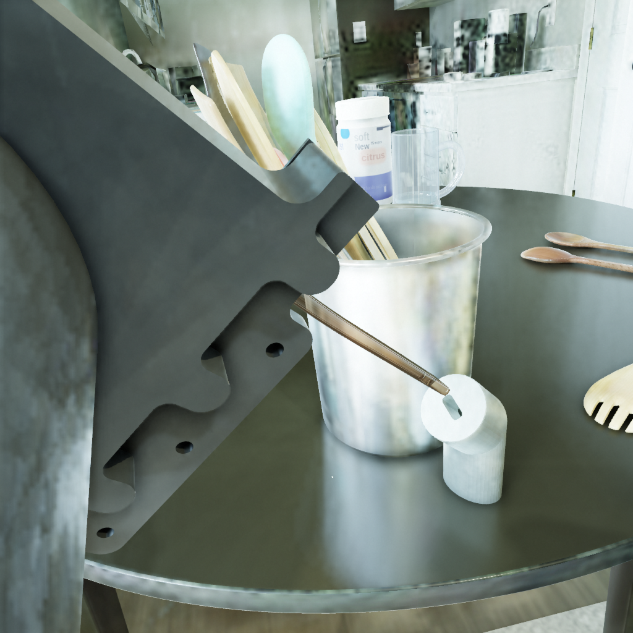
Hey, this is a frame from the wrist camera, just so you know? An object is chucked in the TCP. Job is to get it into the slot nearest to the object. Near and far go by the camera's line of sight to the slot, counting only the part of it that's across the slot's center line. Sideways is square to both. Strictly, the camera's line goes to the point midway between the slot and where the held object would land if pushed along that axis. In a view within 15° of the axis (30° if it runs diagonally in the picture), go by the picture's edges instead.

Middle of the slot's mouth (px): x=452, y=407
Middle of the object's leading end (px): x=439, y=385
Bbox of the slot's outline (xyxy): [442, 394, 462, 419]
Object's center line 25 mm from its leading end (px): x=423, y=375
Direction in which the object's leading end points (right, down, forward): [0.55, 0.33, 0.77]
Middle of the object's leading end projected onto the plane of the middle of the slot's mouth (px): x=446, y=391

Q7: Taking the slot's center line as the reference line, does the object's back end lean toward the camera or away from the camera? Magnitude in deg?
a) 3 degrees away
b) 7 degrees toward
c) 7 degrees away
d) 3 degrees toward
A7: b

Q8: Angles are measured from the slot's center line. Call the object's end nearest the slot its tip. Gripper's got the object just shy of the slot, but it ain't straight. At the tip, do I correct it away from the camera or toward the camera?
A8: Toward

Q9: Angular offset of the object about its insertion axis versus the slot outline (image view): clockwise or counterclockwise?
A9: counterclockwise

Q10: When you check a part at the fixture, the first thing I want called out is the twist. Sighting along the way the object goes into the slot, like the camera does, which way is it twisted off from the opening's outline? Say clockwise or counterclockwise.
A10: counterclockwise

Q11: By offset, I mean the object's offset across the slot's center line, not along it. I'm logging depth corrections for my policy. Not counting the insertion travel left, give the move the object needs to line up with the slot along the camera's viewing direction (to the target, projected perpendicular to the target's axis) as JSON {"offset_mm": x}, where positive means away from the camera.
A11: {"offset_mm": -9.0}

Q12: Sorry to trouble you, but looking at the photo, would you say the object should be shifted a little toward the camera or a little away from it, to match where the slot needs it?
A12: toward

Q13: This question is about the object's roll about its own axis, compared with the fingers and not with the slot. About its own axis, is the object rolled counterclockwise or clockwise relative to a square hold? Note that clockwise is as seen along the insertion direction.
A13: Counterclockwise
